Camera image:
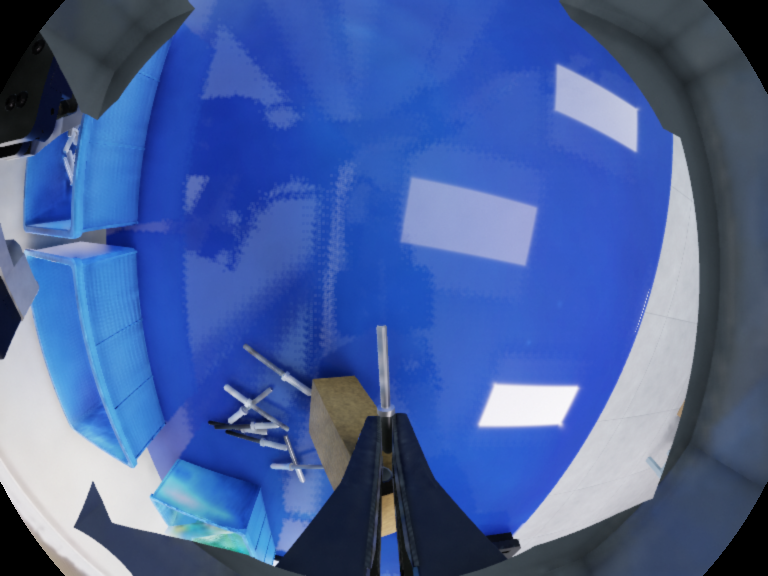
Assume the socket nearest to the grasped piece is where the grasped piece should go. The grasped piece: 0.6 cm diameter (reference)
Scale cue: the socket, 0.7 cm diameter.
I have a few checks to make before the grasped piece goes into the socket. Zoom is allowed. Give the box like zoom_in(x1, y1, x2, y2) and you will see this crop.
zoom_in(320, 340, 470, 490)
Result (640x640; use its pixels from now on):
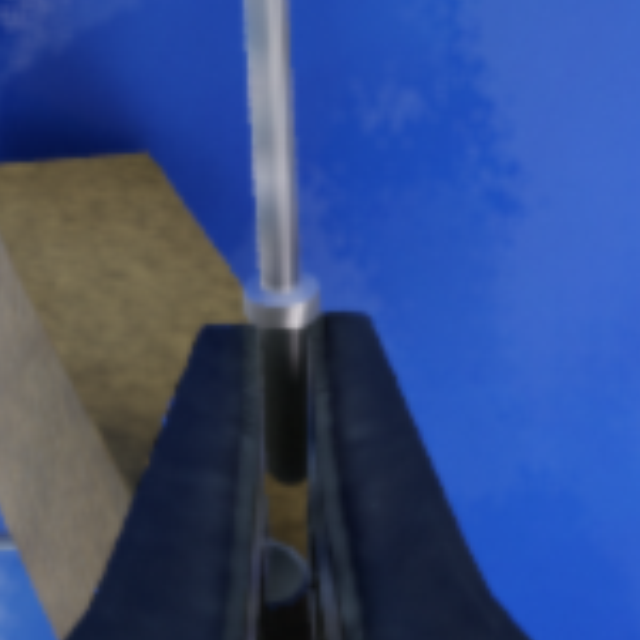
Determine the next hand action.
Swing the grasped piece's tail end 14° right and 5° closer to the camera, pivoting on its leading end. Shift the grasped piece 2.9 mm closer to the camera. Then slide it straight in.
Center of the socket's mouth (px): [263, 572]
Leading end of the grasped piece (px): [291, 477]
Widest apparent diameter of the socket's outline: 79 px
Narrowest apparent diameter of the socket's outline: 57 px
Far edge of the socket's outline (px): [272, 544]
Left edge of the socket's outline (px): [225, 561]
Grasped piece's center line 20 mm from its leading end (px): [281, 280]
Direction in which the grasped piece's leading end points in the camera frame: [0.05, 0.99, 0.12]
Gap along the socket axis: 10.1 mm
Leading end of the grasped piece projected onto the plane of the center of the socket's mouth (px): [270, 549]
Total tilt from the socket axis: 15°
